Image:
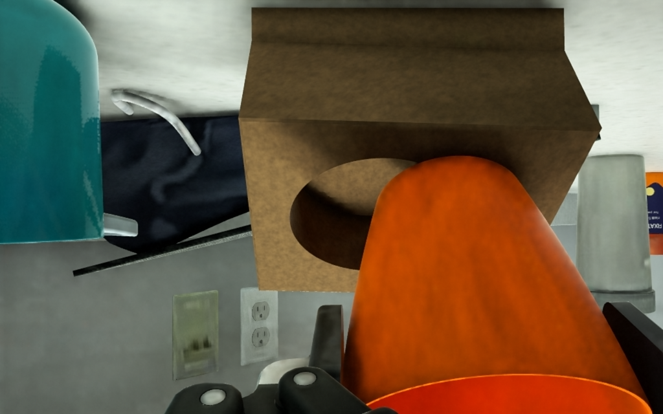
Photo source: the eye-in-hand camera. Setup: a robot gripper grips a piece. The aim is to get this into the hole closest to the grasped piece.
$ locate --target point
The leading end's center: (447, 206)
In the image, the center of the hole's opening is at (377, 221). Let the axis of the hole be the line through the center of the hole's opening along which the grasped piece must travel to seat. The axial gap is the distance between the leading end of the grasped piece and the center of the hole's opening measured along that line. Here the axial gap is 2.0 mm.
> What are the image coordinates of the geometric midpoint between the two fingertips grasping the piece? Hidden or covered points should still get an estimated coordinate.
(464, 320)
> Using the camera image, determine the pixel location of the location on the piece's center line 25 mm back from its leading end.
(457, 264)
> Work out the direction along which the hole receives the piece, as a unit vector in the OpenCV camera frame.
[0.00, -0.76, 0.66]
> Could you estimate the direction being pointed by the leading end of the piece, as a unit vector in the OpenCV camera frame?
[0.01, -0.75, 0.66]
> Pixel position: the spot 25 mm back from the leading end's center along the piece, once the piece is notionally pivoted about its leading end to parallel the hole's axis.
(458, 264)
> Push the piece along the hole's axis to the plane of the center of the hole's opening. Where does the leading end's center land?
(446, 201)
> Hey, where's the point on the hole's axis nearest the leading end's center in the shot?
(377, 225)
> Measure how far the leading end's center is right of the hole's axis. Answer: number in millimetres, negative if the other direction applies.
25.5
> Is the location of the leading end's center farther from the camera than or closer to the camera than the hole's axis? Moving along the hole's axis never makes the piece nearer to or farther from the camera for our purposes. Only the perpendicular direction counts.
closer
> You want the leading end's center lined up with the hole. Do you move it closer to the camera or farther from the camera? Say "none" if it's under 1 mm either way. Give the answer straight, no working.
farther
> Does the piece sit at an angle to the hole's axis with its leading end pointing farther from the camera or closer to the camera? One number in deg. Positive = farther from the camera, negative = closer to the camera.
0
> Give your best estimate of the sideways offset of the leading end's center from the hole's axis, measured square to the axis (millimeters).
26.2
